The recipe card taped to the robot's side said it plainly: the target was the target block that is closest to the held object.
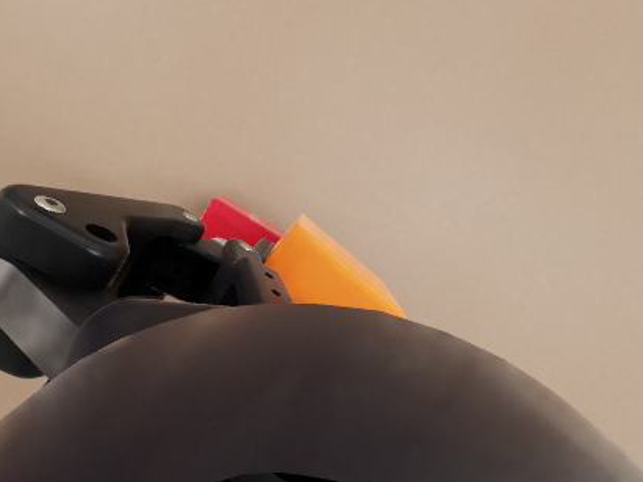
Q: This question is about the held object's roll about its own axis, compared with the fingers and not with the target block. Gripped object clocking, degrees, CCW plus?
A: -8°
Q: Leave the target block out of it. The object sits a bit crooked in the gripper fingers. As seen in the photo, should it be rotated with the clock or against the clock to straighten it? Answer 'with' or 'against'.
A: against
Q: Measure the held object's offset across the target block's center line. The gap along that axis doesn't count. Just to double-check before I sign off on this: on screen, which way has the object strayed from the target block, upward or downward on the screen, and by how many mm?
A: Downward, 9.0 mm
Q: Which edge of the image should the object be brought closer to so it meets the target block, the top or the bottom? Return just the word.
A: top
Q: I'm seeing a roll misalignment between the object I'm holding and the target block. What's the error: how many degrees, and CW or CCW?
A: 8° CW
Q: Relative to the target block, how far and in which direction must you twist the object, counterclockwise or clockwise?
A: Twist it 8° counterclockwise.
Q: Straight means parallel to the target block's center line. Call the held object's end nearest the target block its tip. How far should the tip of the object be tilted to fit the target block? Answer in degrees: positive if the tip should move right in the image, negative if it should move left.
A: -9°
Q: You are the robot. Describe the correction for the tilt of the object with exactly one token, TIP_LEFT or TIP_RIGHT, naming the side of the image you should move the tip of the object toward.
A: TIP_LEFT
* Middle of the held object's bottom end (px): [308, 287]
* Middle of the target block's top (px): [230, 265]
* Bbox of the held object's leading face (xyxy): [235, 213, 383, 361]
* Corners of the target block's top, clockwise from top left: [213, 196], [299, 248], [247, 335], [158, 284]
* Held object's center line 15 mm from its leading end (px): [307, 296]
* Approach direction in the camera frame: [-0.11, 0.01, 0.99]
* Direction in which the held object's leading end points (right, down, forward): [0.05, 0.01, 1.00]
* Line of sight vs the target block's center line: 12 deg
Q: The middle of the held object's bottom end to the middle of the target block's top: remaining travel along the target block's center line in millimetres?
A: Hard to tell when looking along the axis: about 1 to 21 mm. A look from the side would help.
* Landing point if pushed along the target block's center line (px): [306, 282]
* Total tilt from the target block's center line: 9 deg
